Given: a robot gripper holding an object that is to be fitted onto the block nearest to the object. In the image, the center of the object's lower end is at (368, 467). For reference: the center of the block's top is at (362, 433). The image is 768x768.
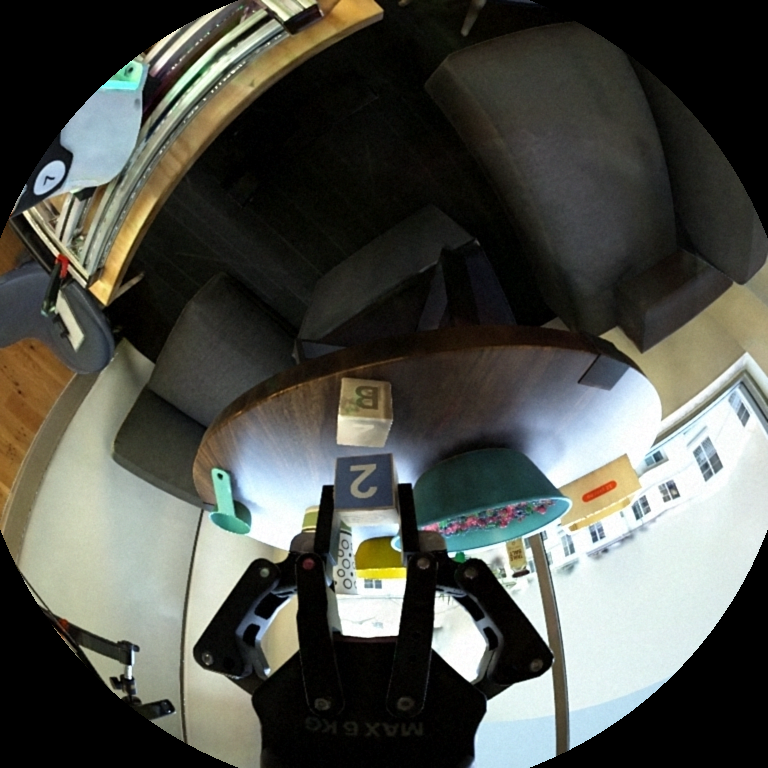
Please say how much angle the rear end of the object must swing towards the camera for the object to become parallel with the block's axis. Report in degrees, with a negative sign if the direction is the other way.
1
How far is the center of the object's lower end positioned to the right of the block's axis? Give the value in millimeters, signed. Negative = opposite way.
3.3
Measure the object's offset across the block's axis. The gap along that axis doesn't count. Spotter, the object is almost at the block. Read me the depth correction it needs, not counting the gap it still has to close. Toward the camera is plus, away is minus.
+3.7 mm
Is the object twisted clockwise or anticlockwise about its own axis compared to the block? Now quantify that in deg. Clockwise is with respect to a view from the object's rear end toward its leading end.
anticlockwise, 18°
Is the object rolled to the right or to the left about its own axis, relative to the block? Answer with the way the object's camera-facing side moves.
left
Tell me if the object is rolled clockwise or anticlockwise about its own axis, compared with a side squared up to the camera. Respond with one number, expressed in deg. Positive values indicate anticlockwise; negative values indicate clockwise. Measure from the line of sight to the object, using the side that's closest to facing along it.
10
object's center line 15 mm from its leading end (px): (369, 492)
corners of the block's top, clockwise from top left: (338, 415), (393, 419), (384, 448), (336, 444)
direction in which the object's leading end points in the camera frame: [-0.03, -0.72, 0.69]
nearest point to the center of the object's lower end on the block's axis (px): (362, 464)
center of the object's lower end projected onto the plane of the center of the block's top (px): (368, 436)
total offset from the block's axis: 5.0 mm
